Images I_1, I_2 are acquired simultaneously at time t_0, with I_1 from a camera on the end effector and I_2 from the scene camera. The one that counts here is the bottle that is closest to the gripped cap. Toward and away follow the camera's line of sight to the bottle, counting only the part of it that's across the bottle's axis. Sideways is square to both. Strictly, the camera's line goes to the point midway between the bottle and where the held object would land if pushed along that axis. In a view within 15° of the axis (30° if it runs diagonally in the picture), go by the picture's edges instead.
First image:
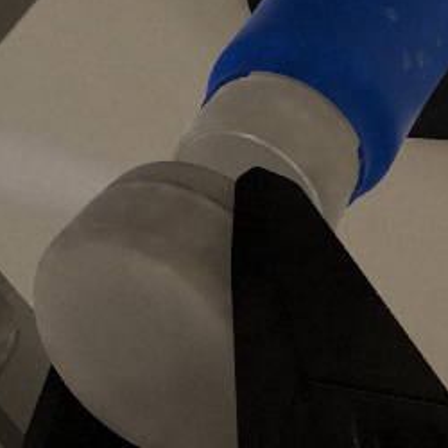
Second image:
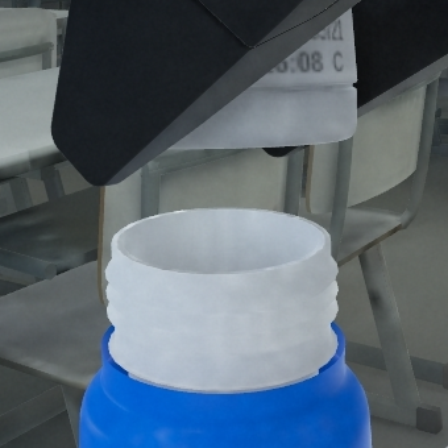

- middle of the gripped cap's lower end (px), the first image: (199, 265)
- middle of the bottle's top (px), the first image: (244, 198)
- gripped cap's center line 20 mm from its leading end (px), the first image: (136, 351)
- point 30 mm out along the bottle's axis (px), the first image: (160, 327)
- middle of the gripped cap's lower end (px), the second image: (212, 139)
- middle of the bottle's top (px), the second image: (220, 238)
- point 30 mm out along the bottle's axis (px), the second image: (216, 38)
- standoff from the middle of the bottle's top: 15.7 mm
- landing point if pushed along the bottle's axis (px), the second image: (214, 243)
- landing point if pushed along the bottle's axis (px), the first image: (239, 205)

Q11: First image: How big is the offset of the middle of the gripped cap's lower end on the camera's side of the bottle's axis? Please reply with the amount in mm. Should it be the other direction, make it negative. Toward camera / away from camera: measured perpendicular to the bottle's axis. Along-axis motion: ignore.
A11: -2.6

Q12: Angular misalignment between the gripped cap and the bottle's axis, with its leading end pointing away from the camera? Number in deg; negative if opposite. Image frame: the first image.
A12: 9

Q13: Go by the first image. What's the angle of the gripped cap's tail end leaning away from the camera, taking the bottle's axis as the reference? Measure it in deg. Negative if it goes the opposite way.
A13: -9
